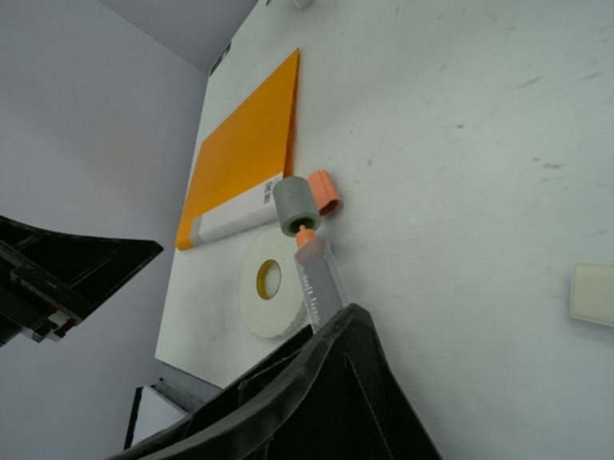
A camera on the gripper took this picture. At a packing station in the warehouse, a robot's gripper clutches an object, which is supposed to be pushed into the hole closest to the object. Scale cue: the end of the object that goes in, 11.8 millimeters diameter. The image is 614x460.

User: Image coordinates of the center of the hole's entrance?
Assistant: (301, 225)
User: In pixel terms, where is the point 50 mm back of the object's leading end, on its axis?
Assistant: (328, 306)
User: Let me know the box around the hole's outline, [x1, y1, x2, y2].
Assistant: [289, 217, 314, 233]
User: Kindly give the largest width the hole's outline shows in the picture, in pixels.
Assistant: 25 px
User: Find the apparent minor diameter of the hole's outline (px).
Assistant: 14 px
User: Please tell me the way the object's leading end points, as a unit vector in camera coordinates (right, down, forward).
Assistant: [-0.27, -0.81, 0.51]
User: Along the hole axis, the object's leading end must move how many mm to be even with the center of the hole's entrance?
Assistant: 4.6 mm
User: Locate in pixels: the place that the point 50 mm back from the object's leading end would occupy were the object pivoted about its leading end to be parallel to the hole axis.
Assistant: (325, 306)
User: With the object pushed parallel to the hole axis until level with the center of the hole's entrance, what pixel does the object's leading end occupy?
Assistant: (299, 219)
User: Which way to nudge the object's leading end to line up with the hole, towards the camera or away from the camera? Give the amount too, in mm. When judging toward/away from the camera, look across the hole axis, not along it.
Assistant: away, 7.1 mm
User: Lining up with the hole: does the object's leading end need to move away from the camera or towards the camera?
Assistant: away
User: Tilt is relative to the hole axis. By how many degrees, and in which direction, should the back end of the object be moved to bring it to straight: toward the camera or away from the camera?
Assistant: 2°, toward the camera
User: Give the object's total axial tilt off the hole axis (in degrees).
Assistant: 2°
